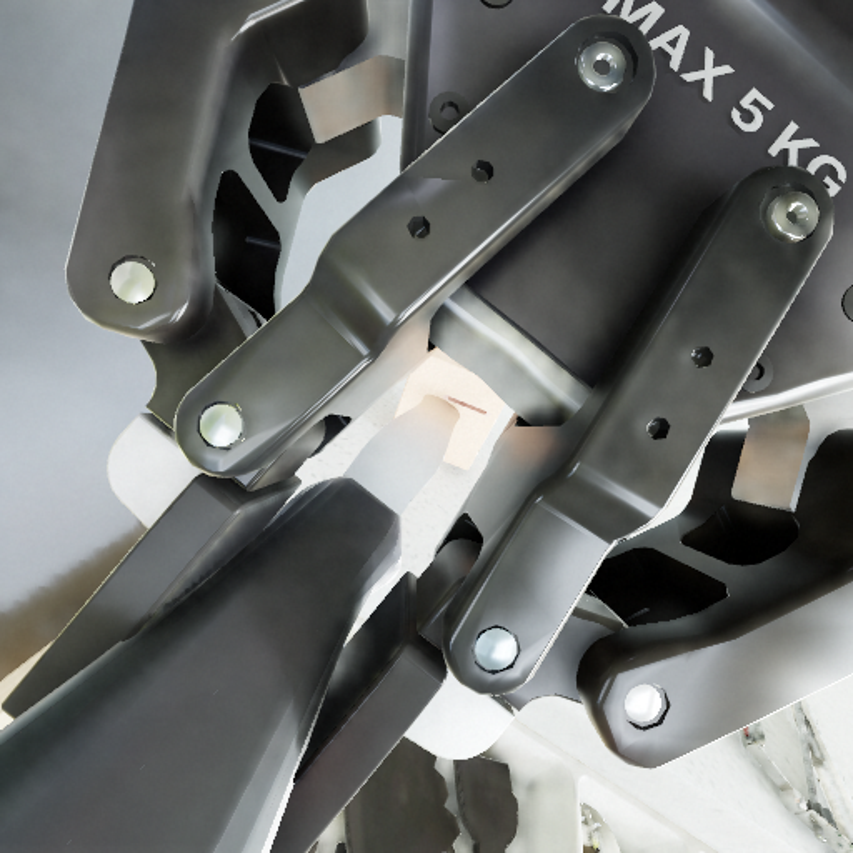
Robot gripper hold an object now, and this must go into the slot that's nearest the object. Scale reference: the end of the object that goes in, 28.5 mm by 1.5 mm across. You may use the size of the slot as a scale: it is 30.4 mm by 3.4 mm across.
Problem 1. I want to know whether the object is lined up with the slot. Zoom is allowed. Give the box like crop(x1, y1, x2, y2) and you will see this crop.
crop(340, 360, 510, 530)
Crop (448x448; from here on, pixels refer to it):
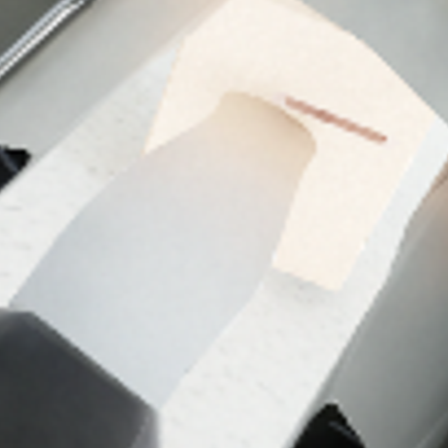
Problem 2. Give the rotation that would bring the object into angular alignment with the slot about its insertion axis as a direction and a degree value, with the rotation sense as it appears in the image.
anticlockwise 8 deg
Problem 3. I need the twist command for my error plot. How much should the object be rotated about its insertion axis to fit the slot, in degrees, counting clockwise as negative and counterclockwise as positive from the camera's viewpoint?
8°
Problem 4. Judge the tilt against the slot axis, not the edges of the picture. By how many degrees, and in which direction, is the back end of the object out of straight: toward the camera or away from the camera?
14°, toward the camera
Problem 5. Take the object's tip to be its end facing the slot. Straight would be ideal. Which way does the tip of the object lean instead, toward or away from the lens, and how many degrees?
Away from the lens, 14°
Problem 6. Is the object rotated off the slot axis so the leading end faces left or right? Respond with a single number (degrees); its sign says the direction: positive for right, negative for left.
3
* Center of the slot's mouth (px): (335, 120)
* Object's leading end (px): (279, 110)
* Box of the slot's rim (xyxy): [282, 94, 388, 145]
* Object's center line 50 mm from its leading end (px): (250, 152)
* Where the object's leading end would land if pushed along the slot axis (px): (280, 108)
